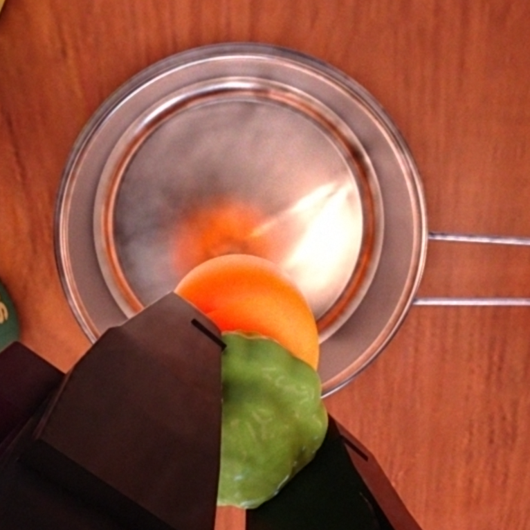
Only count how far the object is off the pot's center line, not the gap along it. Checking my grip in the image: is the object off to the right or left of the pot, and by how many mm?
Left, 2.9 mm
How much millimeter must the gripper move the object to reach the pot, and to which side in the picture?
2.9 mm to the right
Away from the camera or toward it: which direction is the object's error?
Away from the camera.
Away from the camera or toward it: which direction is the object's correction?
Toward the camera.
